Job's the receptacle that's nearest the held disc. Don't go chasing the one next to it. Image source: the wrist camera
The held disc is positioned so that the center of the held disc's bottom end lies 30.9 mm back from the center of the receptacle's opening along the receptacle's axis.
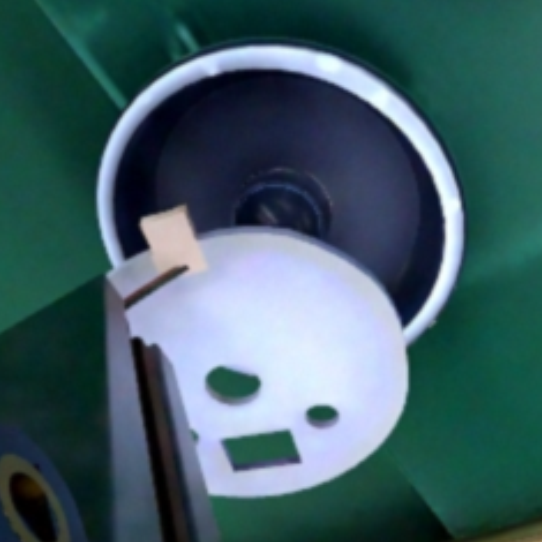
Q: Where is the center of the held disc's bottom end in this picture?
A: [227, 369]

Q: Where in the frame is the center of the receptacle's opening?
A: [273, 237]

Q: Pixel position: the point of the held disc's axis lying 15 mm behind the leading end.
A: [217, 441]

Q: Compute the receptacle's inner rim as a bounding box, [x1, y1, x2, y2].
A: [115, 68, 442, 367]

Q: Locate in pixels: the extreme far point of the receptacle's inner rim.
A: [228, 355]

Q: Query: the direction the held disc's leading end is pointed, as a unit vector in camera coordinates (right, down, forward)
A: [0.08, -0.70, 0.71]

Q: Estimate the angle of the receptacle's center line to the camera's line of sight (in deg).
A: 32

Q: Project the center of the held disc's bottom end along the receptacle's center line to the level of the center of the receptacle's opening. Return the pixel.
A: [267, 265]

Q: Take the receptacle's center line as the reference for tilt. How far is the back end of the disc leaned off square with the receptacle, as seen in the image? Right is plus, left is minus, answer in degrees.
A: 9°

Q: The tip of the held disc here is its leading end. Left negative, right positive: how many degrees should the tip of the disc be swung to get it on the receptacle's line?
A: 9°

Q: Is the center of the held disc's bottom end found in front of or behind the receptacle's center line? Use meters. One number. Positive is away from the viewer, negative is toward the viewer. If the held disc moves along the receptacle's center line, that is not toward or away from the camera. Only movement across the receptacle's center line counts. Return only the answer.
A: 0.006
